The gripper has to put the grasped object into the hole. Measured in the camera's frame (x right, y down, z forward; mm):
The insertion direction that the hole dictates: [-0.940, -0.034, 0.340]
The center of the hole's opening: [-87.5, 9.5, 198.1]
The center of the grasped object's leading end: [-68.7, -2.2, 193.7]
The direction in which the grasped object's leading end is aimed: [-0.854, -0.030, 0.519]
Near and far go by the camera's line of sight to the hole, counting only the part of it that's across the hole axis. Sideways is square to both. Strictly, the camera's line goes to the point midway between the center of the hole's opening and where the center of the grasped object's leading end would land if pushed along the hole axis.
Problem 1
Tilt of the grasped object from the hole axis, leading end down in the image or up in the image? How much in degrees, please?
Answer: 0.4° up
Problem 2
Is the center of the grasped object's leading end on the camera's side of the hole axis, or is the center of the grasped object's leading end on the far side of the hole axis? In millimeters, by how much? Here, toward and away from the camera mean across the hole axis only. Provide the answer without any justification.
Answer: 1.6 mm to the far side
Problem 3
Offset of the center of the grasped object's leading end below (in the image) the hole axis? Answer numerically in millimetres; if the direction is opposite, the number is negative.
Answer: -12.4
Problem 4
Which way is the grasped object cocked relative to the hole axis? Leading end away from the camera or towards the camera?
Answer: Away
